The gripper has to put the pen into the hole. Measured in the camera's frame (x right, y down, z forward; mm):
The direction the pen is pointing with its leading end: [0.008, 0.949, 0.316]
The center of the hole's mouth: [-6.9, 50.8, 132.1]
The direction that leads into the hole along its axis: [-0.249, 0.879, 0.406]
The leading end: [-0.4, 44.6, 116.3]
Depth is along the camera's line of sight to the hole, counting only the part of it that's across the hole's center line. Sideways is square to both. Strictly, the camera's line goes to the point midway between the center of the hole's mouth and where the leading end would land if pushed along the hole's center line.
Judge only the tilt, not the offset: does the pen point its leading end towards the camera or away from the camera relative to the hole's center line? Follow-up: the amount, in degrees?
towards, 3°

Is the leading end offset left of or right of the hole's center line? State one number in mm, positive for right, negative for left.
+6

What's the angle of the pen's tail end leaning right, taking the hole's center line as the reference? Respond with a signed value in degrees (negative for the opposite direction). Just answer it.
-16

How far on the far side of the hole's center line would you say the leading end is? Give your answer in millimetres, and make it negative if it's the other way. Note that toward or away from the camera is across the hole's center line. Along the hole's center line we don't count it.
-11
